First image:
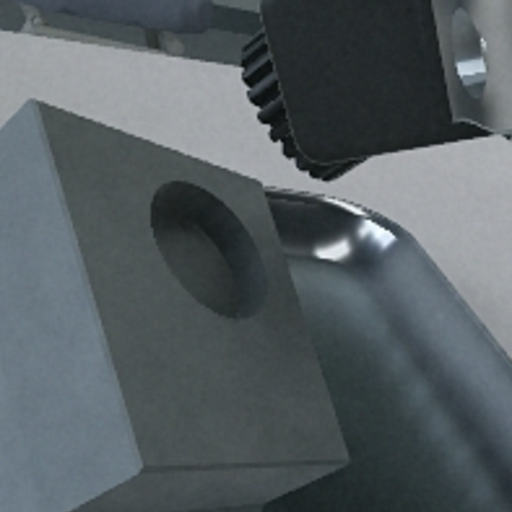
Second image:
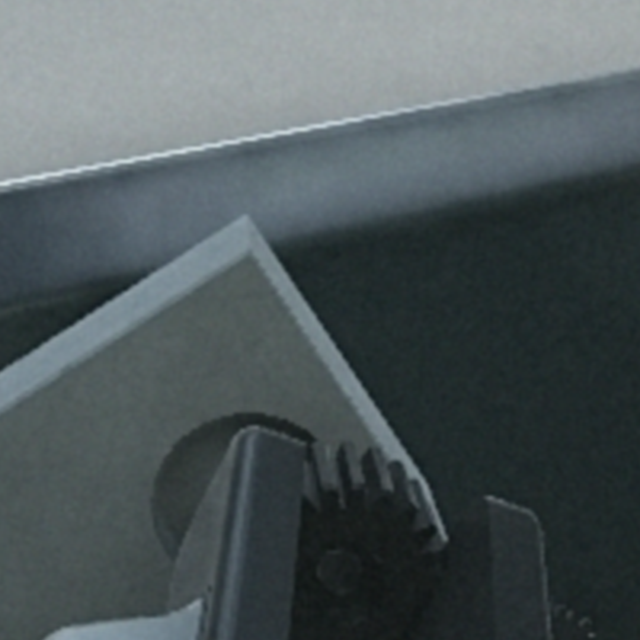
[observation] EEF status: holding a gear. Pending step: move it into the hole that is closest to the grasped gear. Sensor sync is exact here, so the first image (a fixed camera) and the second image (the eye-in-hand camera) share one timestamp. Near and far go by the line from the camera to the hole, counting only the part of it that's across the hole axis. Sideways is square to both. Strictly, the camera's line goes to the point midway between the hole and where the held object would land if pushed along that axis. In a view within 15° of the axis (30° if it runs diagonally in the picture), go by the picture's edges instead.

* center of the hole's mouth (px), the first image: x=212, y=250
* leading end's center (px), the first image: x=292, y=113
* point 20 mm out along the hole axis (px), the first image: x=303, y=185
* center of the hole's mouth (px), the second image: x=248, y=504
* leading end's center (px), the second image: x=332, y=532
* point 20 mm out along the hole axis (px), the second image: x=251, y=576
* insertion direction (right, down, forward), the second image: [-0.07, -0.26, 0.96]
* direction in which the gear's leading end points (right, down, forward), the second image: [-0.08, -0.30, 0.95]
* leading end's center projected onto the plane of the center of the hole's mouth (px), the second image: x=318, y=459
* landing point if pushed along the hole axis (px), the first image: x=193, y=191
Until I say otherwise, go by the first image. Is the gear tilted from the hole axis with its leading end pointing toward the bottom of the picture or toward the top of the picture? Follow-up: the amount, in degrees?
2° up
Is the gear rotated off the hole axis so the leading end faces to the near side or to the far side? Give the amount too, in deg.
2° to the near side
